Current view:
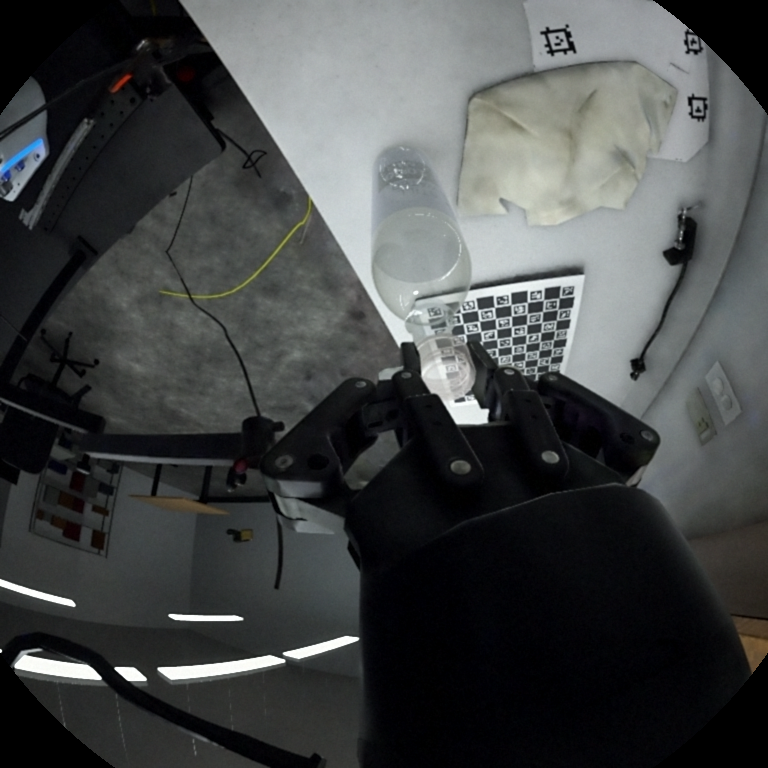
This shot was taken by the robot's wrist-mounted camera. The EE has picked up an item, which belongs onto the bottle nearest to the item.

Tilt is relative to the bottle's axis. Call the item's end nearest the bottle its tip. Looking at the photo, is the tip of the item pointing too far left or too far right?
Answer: It's pointing too far left.
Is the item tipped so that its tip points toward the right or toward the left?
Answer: Its tip points toward the left.
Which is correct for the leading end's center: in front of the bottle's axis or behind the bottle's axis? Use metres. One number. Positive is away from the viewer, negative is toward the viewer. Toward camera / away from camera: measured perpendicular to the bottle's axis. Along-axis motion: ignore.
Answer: -0.0062
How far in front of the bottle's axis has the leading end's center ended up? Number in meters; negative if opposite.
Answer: +0.0062
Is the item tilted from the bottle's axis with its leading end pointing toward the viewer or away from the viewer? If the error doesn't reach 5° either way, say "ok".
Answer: Away
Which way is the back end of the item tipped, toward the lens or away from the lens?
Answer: Toward the lens
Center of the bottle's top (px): [430, 324]
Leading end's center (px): [440, 357]
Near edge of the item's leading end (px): [436, 333]
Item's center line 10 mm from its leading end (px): [443, 369]
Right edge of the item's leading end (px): [468, 352]
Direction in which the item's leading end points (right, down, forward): [-0.02, -0.67, 0.74]
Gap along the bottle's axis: 0.0296 m
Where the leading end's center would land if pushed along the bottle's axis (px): [433, 317]
